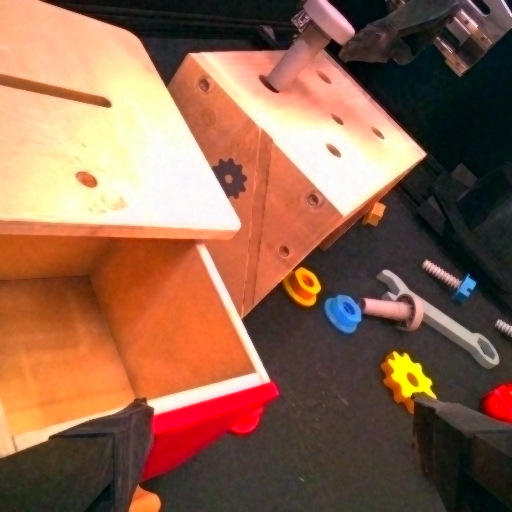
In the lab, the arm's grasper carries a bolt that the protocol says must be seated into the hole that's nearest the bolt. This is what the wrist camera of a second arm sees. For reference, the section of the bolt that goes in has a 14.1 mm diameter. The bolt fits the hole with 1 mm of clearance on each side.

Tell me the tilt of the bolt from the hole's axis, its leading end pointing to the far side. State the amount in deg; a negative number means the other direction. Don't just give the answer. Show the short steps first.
If it were straight, the bolt would be seen about 71° from end-on
It's seen about 76° from end-on
Its tail end leans 76 - 71 = 5° to the far side, so its leading end points to the near side
Final answer: -5

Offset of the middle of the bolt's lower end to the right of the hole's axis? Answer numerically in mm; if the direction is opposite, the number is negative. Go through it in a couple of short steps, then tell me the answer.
Leading end at (274, 85), hole at (269, 83)
Gap along the axis ≈ 1.1 mm
Pushed straight in, it lands at (273, 86)
Its miss has a component of 4.9 px right
Scale that way ≈ 1.6 px/mm
Offset = 4.9 / 1.6 = 3.1 mm
Final answer: +3.1

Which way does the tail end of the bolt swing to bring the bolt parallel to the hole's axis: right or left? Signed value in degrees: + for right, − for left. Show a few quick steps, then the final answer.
Leading end at (274, 85)
50 mm back along its center line: (328, 20)
If it were straight, that would be at (325, 19)
The difference has a component of 3.8 px right
At about 1.72 px/mm, that's 3.8 / 1.72 = 2.2 mm
Its tail end leans asin(2.2 / 50) = 3° that way, so its leading end points left
Final answer: -3

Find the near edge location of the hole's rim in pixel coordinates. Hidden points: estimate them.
(266, 87)

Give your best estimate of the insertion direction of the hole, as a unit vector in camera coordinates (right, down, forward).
[-0.58, 0.61, 0.55]

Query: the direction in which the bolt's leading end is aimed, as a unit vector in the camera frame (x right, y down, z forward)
[-0.63, 0.62, 0.47]
